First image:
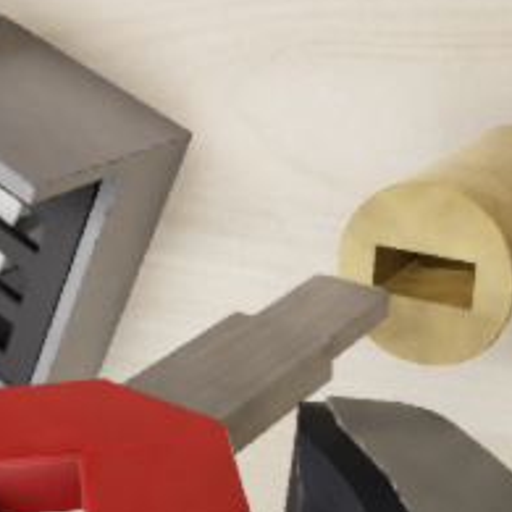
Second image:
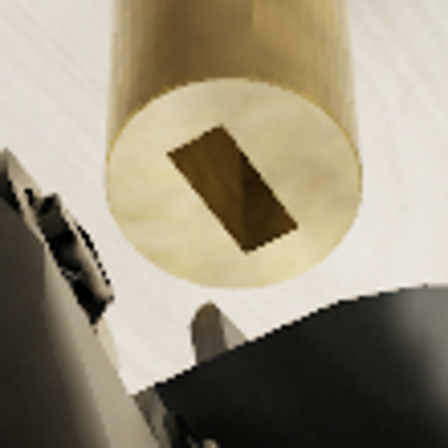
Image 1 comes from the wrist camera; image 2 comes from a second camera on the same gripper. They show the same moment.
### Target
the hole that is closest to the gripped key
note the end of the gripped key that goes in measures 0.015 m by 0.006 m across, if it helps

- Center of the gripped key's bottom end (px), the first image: (362, 287)
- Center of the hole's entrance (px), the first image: (423, 277)
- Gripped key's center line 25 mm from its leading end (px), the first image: (259, 361)
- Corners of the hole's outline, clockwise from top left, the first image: (375, 244), (476, 263), (472, 310), (372, 290)
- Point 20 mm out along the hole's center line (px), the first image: (371, 318)
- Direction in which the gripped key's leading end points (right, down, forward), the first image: [0.59, -0.28, 0.76]
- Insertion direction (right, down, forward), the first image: [0.50, -0.19, 0.84]
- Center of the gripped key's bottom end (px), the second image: (227, 326)
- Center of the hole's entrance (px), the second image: (234, 191)
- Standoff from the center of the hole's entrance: 17.0 mm
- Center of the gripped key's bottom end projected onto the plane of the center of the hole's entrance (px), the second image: (226, 220)
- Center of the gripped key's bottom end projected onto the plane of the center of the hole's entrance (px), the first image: (406, 255)
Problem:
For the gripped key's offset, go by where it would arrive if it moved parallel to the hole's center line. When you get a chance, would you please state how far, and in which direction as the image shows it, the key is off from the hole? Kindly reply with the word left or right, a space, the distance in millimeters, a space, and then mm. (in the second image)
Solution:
left 1.0 mm
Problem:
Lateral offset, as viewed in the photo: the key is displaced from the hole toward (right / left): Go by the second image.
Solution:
Left
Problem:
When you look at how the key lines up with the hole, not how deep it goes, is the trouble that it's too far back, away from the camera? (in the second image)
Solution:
Yes
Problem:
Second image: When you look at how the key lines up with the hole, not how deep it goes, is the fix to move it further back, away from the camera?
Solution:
No
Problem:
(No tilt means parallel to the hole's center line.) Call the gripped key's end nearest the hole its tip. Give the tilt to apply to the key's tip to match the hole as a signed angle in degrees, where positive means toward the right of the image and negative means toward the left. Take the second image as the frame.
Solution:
+9°
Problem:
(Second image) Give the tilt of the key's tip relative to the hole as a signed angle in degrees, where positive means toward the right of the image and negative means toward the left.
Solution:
-9°
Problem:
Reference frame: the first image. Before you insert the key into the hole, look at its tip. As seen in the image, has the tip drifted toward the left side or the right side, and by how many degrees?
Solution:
The right side, 7 degrees
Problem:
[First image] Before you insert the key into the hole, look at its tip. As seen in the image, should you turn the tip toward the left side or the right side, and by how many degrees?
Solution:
The left side, 7 degrees
